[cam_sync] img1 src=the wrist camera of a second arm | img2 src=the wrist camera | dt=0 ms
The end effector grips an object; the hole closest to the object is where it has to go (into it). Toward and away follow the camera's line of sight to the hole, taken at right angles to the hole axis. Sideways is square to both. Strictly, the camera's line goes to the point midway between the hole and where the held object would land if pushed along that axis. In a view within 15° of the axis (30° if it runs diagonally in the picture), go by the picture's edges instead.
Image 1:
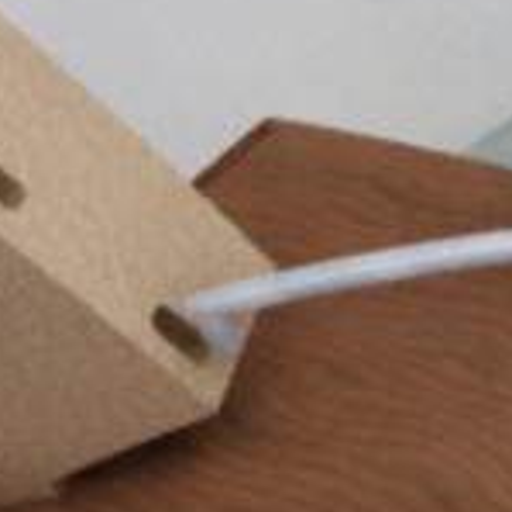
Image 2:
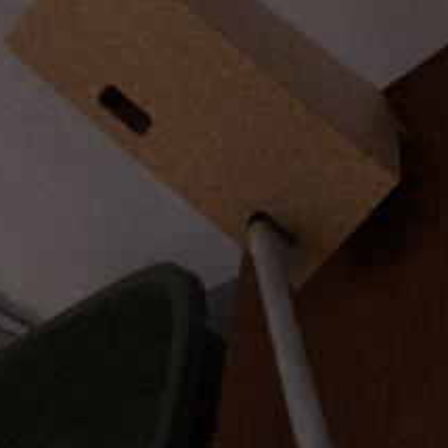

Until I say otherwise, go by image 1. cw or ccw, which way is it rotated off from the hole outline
cw
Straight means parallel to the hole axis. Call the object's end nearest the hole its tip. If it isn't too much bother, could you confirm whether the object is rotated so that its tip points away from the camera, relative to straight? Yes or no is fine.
No
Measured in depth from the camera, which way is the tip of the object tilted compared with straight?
Toward the camera
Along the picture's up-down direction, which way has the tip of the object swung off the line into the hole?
Upward
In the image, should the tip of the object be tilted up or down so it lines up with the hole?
down
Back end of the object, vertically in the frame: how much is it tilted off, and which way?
8°, down
